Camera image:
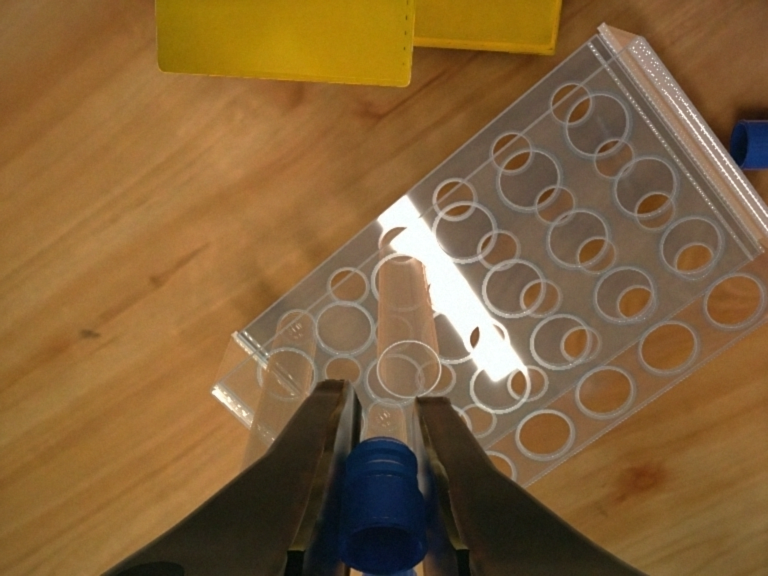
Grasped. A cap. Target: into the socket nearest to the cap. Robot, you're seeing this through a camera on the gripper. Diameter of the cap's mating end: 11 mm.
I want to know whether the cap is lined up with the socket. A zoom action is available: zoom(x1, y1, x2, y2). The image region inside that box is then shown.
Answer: zoom(210, 240, 520, 550)
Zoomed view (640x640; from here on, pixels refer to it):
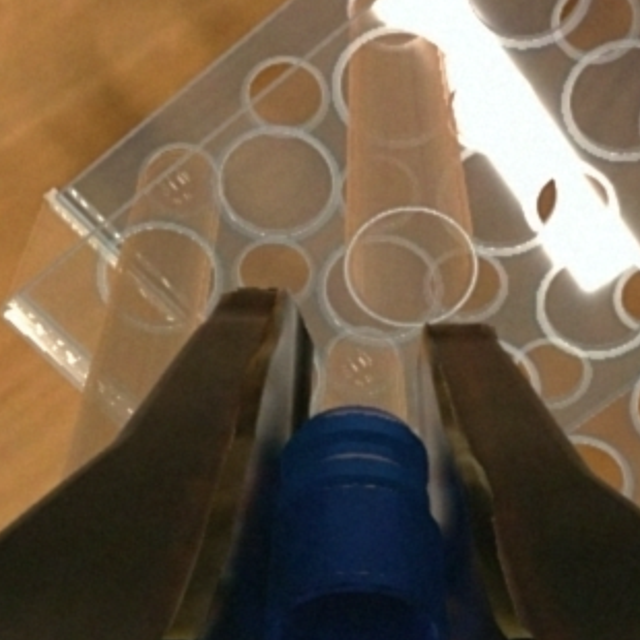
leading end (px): (354, 445)
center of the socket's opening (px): (410, 267)
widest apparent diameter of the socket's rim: 126 px
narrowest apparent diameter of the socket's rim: 111 px
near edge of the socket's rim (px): (410, 210)
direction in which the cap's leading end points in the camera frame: [0.00, -0.64, 0.77]
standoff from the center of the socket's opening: 28.3 mm
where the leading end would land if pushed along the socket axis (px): (357, 269)
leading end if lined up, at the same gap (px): (419, 443)
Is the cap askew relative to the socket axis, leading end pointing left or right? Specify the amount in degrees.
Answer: 0 degrees
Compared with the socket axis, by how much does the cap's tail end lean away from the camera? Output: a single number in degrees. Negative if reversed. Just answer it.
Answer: 17
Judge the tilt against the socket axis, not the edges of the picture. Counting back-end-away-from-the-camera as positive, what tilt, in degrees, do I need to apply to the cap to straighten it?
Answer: -17 degrees
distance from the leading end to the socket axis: 4.8 mm
